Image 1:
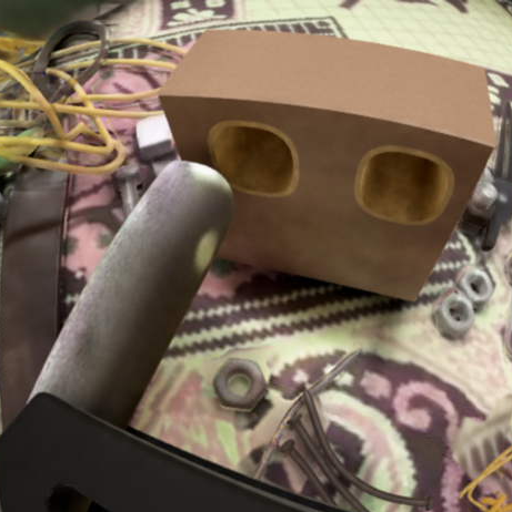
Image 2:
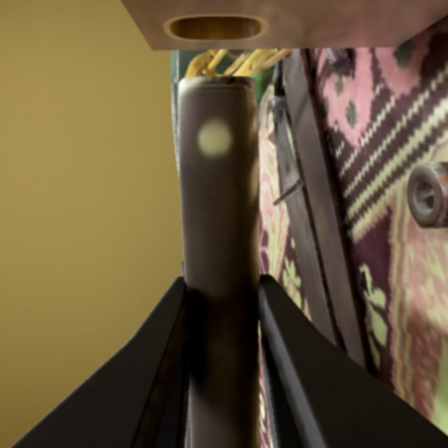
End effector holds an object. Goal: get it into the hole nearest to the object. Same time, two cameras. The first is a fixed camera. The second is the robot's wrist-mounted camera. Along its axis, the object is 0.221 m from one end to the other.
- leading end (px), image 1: [203, 188]
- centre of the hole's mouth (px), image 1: [253, 161]
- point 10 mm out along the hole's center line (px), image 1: [239, 196]
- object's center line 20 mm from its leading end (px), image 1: [156, 267]
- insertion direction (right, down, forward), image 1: [0.29, -0.90, 0.34]
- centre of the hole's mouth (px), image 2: [216, 29]
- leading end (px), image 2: [217, 77]
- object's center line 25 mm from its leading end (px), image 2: [219, 180]
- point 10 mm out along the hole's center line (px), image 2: [216, 73]
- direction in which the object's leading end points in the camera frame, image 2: [-0.02, -1.00, -0.08]
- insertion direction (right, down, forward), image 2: [-0.01, -1.00, 0.04]
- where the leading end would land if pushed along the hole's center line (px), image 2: [216, 39]
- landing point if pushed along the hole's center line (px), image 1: [218, 157]
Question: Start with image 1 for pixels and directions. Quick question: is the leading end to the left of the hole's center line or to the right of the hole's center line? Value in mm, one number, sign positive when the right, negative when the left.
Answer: -7.3
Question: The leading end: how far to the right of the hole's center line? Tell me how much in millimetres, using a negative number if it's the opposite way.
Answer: -7.3
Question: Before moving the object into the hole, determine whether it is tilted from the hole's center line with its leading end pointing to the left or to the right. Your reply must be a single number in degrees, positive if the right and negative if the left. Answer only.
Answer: 6
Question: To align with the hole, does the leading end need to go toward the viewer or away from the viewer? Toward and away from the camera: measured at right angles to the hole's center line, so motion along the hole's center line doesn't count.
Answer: toward
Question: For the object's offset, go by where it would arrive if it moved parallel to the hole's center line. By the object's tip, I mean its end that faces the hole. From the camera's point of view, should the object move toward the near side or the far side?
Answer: Toward the near side.
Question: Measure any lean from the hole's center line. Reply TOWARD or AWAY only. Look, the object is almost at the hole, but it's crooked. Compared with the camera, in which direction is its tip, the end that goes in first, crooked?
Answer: TOWARD
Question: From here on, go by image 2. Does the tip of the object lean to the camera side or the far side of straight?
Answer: It leans to the camera side, by 7°.
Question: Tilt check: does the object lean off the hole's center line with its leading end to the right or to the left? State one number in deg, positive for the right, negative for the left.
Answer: -1
